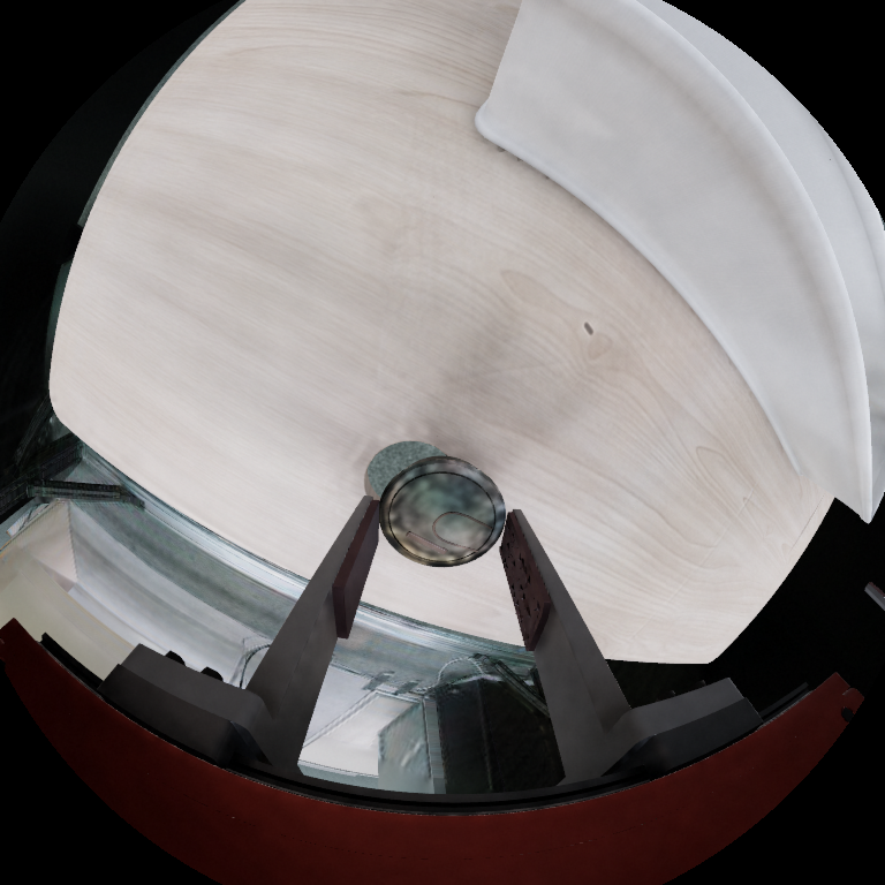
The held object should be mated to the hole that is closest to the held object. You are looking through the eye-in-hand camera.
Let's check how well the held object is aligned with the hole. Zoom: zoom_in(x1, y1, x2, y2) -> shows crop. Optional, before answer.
zoom_in(310, 360, 530, 580)
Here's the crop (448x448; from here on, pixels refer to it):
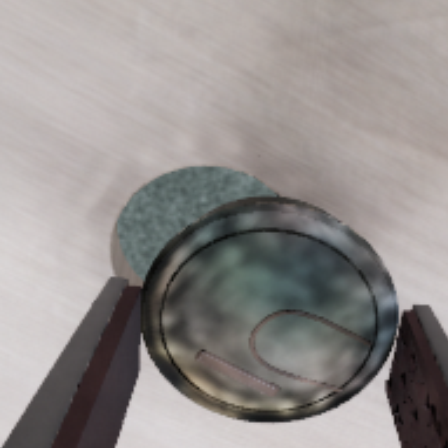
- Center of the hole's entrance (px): (205, 255)
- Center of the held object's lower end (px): (267, 290)
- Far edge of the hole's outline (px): (216, 334)
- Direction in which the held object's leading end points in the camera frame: [0.01, -0.34, 0.94]
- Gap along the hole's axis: 22.5 mm
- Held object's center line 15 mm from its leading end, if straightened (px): (276, 330)
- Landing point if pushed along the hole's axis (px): (258, 242)
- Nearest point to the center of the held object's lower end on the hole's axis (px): (207, 305)
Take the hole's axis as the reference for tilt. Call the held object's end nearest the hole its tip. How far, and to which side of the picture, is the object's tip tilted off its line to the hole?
7° to the right
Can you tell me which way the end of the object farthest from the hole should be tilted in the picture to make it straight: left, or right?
Right
